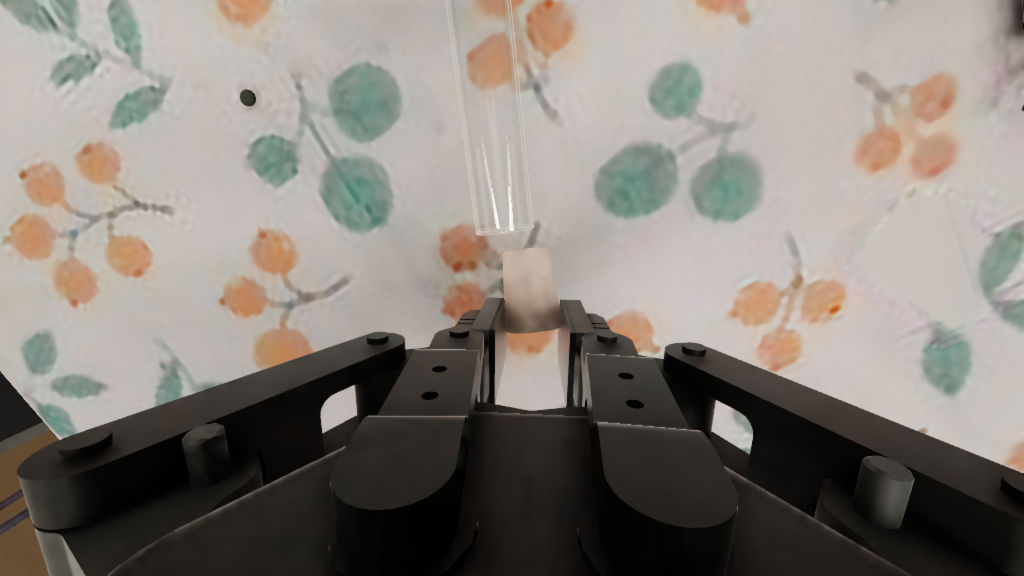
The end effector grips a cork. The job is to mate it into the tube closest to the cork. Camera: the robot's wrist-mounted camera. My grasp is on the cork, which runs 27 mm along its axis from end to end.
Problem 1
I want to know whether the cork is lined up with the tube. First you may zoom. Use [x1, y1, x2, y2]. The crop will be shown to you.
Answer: [460, 180, 610, 330]
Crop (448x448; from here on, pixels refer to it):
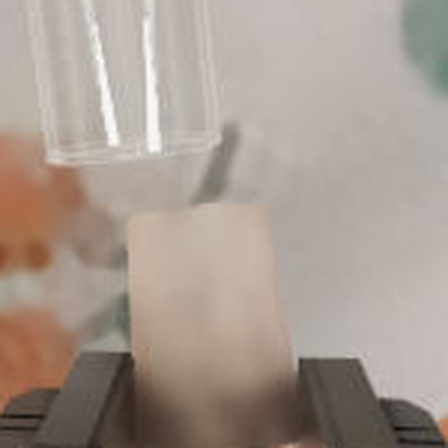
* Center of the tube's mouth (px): (134, 152)
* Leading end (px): (196, 210)
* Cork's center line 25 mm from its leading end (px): (218, 429)
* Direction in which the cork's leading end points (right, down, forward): [-0.10, -1.00, -0.01]
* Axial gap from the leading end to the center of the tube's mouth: 7 mm
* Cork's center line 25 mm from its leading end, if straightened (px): (218, 420)
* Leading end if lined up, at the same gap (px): (142, 217)

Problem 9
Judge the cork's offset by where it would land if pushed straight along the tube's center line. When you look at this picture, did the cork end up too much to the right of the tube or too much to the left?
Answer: right

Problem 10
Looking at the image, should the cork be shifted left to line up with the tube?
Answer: Yes

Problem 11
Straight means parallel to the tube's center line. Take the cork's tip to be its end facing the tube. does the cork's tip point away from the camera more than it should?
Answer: yes

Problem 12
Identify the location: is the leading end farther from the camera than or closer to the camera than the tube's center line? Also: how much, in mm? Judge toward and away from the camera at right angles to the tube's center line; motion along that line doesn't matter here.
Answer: Hard to tell from this view: somewhere between 6 mm closer and 13 mm farther. I'd look again from closer, or from another side.

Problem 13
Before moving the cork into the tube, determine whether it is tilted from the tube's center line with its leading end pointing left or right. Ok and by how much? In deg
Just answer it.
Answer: Right, 1°

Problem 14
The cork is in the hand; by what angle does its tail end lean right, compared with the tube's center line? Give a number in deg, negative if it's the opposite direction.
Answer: -1
